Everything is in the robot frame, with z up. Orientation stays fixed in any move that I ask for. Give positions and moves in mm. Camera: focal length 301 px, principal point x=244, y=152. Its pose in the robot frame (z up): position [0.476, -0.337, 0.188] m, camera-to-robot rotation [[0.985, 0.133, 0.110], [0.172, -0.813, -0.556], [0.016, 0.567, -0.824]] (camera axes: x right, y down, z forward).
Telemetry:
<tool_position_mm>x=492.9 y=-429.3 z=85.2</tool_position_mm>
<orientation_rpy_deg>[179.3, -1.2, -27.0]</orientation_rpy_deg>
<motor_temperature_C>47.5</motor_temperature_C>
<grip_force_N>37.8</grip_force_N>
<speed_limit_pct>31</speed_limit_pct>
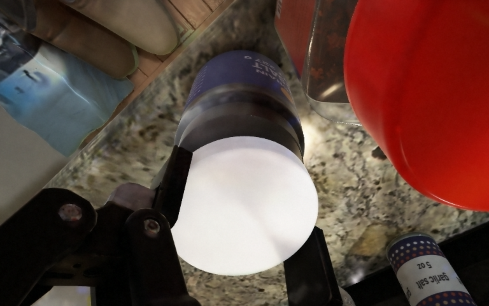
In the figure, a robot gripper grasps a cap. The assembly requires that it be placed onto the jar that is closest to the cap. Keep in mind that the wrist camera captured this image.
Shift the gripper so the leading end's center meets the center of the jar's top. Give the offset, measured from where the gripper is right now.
x=-2.1 y=10.6 z=-8.7
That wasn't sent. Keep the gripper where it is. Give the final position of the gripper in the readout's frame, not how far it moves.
x=492.9 y=-429.3 z=85.2
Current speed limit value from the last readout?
31%
